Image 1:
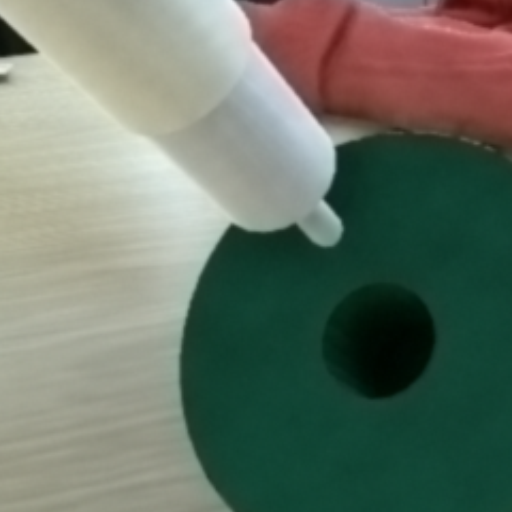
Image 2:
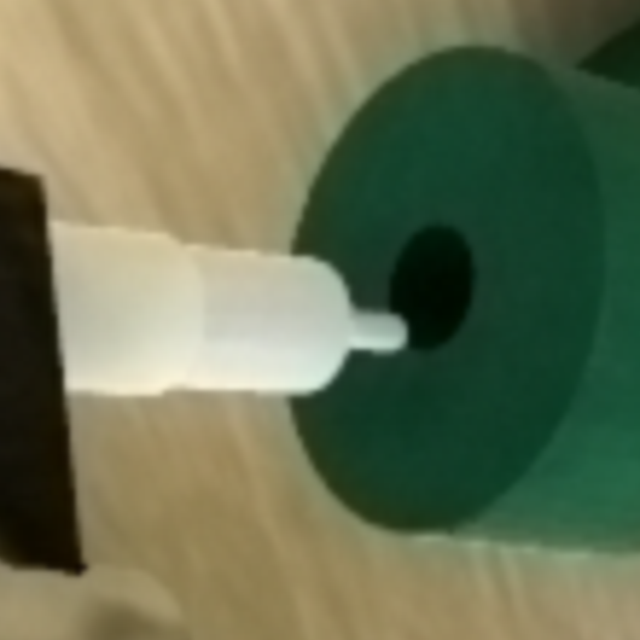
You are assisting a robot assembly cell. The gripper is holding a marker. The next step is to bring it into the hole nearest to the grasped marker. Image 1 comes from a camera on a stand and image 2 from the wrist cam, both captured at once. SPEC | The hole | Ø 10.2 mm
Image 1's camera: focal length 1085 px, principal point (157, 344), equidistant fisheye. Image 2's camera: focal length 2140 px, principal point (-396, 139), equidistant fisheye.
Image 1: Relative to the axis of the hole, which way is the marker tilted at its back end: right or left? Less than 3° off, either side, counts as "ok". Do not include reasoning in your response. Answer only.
ok
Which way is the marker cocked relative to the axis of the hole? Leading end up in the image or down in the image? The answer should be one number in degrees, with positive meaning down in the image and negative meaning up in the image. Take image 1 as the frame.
+8
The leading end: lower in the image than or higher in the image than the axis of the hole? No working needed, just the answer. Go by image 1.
higher
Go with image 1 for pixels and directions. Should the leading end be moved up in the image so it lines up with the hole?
no
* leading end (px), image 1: (332, 237)
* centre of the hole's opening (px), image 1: (377, 339)
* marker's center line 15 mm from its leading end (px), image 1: (248, 142)
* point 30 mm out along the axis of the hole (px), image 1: (210, 217)
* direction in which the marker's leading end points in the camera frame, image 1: [0.52, 0.37, 0.77]
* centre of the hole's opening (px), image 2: (430, 287)
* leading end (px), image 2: (402, 333)
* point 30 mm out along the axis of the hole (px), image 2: (124, 223)
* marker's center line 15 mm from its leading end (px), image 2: (259, 322)
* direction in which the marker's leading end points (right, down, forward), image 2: [0.90, 0.10, 0.43]
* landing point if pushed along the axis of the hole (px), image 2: (469, 345)
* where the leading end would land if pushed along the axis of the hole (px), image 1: (363, 264)
